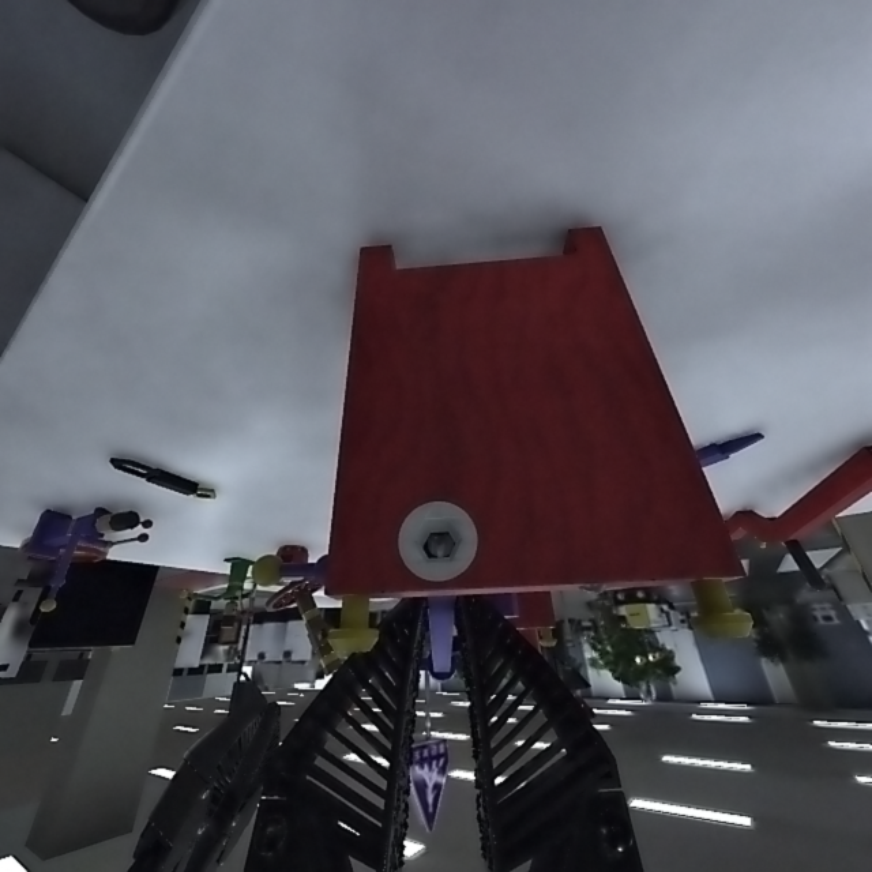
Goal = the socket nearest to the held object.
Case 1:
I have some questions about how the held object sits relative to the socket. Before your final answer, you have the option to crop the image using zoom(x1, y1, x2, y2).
zoom(380, 470, 520, 610)
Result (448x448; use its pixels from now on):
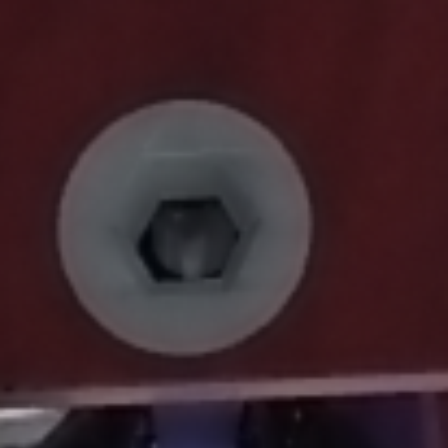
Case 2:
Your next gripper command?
Swing the held object's back end 6 deg right and 10 deg away from the camera, pivoting on its leading end. Move the held object 1.1 mm left and 4.6 mm toward the camera. Then guide it straight in.
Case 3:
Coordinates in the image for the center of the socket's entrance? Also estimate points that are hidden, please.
[191, 251]
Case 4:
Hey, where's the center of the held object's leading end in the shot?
[193, 185]
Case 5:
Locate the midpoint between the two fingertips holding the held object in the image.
[194, 379]
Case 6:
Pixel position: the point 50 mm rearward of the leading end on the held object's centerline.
[195, 424]
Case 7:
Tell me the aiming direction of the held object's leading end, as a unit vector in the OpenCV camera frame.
[-0.01, -0.66, -0.75]
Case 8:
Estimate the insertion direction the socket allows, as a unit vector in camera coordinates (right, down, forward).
[-0.07, -0.50, -0.87]
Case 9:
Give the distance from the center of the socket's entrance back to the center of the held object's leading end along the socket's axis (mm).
1.4 mm
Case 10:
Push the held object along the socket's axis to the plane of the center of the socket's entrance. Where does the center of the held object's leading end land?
[191, 179]
